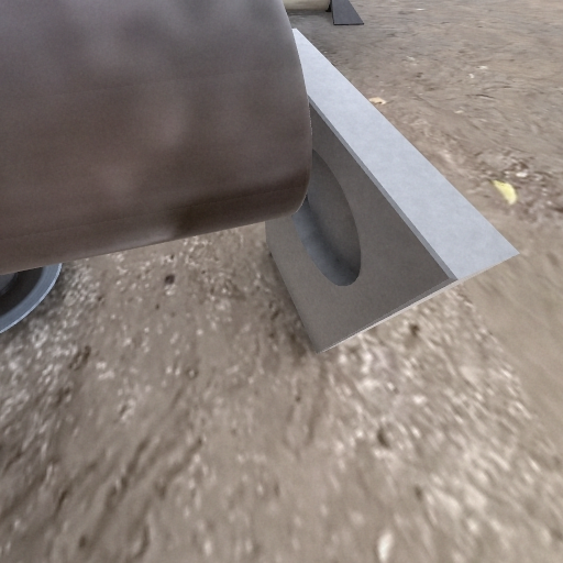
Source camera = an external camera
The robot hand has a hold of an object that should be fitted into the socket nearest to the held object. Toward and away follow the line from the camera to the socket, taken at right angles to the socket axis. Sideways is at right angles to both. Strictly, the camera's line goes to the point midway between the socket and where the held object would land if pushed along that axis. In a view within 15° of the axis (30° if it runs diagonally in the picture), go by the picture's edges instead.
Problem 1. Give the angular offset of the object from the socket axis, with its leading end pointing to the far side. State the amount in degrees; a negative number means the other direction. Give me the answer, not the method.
-1

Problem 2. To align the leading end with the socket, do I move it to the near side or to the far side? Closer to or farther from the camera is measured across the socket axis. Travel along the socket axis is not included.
Far side

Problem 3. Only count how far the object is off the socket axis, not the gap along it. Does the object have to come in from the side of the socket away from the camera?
No

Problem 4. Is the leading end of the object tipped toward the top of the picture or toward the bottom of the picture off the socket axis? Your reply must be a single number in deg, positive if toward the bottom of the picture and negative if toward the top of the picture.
0

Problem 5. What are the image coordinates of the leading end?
(259, 106)

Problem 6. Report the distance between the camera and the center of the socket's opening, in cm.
8.2 cm

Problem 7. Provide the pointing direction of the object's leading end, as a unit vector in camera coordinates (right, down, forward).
[0.93, -0.33, 0.18]

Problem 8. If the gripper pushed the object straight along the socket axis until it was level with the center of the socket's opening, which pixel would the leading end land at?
(318, 95)

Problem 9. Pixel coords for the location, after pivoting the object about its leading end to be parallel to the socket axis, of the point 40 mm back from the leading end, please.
(65, 141)
